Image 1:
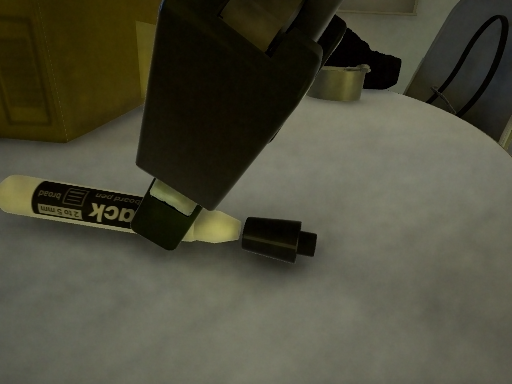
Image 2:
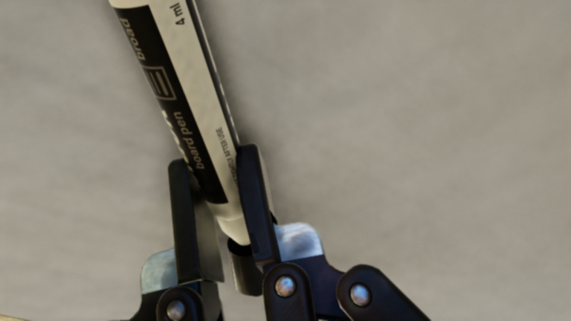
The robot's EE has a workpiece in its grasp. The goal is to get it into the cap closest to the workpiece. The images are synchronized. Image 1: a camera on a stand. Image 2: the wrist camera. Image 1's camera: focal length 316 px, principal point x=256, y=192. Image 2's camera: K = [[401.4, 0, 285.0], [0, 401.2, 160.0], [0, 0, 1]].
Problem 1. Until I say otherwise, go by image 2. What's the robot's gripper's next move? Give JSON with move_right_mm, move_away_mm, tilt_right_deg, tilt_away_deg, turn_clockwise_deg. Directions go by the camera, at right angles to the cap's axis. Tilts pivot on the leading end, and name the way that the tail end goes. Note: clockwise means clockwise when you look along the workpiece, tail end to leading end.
{"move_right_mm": -0.5, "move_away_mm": 0.4, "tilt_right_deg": 5, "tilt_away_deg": 2, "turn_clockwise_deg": 0}
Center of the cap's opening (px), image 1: x=246, y=233
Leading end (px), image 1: x=239, y=230
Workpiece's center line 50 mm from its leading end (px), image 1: x=132, y=213
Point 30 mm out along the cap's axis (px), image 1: x=183, y=221
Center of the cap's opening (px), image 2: x=246, y=241
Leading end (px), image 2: x=246, y=236
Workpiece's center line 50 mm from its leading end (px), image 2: x=205, y=134
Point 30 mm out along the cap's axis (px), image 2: x=232, y=184
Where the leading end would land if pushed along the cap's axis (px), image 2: x=247, y=242
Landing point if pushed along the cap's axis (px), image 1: x=247, y=232
